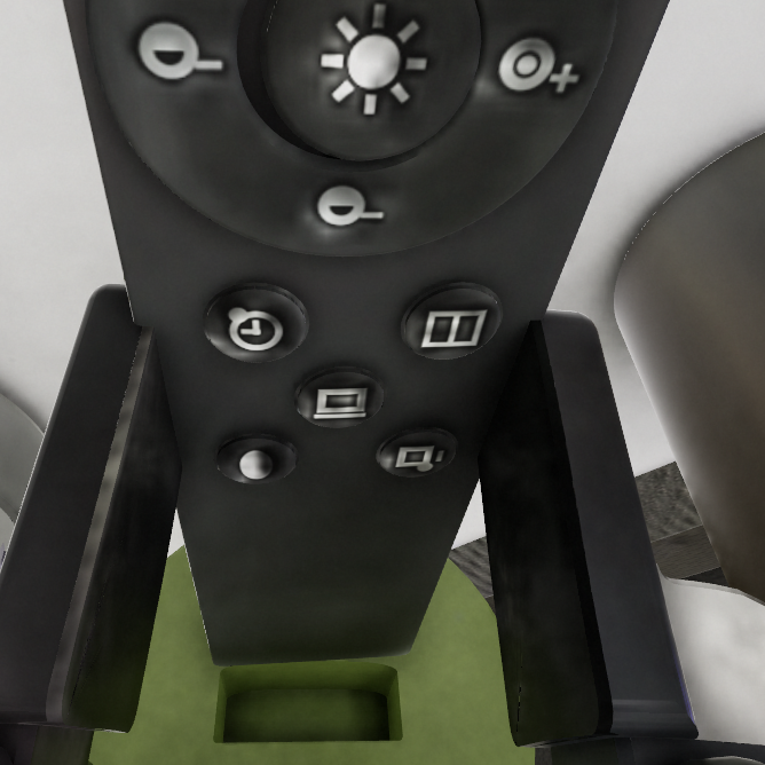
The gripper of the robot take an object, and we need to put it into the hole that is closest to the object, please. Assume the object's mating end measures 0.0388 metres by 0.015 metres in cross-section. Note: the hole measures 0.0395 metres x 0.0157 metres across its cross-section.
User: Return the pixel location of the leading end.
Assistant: x=311, y=624
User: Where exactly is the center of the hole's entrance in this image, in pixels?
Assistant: x=309, y=699
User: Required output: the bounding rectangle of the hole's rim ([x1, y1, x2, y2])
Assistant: [212, 661, 403, 742]
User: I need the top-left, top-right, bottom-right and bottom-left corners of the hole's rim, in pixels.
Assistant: x=221, y=661, x=396, y=661, x=403, y=740, x=212, y=742
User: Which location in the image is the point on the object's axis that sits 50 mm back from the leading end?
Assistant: x=323, y=487
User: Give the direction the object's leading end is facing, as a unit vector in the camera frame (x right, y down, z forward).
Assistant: [-0.06, 0.71, 0.70]
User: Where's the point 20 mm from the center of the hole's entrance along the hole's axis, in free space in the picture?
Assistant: x=311, y=669
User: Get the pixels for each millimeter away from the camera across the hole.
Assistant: 5.1
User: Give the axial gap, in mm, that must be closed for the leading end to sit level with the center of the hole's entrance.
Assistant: Unclear from nearly end-on: probably 6 to 22 mm. A side view would help.
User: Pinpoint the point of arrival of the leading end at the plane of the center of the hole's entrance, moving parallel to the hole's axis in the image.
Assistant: x=309, y=655
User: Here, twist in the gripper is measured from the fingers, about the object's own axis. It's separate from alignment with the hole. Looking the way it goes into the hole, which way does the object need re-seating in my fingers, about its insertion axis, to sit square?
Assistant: Clockwise
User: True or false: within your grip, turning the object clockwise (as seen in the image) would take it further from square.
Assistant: False
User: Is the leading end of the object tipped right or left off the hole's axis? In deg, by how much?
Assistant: 0°
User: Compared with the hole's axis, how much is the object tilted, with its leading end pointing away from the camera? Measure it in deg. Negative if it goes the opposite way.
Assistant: -1
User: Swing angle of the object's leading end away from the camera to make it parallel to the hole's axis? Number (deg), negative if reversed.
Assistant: 1
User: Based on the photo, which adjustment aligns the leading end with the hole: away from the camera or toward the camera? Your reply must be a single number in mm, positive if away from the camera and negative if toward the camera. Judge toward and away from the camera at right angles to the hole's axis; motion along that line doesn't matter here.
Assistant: -9.1
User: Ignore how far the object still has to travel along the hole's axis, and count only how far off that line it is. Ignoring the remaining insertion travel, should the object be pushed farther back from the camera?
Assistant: No.
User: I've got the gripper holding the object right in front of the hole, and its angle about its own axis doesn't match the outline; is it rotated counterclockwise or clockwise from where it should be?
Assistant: It's rotated 3° counterclockwise from where it should be.
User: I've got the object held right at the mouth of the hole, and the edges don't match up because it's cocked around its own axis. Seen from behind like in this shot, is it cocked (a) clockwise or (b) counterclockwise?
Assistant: b
